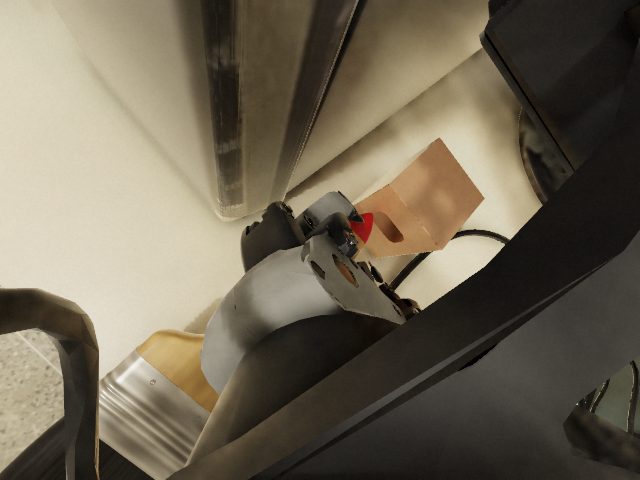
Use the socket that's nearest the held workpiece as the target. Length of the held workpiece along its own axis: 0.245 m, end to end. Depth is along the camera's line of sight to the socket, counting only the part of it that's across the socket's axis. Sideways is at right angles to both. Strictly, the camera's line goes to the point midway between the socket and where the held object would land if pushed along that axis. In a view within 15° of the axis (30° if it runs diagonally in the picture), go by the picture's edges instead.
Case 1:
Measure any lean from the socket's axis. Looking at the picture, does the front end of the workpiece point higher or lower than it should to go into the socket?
higher

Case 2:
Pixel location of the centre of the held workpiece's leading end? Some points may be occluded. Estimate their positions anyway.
(371, 214)

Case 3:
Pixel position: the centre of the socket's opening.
(387, 227)

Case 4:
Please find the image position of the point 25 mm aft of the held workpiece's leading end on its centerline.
(352, 236)

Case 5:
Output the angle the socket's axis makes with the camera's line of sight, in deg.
58°

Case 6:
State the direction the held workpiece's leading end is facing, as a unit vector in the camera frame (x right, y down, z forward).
[0.64, -0.69, 0.33]

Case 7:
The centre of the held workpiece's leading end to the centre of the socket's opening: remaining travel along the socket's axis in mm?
0.9 mm

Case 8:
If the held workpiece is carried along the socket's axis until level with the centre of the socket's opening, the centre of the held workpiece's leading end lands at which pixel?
(372, 213)
